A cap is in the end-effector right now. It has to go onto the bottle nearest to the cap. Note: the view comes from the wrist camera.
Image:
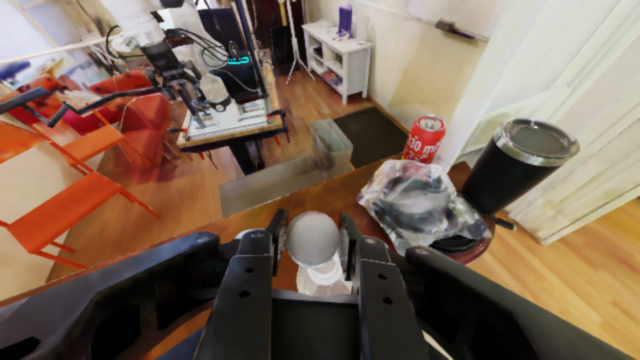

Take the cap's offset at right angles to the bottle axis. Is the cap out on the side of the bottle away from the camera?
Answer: No
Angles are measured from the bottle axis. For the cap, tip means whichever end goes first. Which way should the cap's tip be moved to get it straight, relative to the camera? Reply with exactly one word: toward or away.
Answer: toward
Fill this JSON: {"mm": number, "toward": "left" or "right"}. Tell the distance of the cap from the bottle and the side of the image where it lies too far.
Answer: {"mm": 4.8, "toward": "left"}
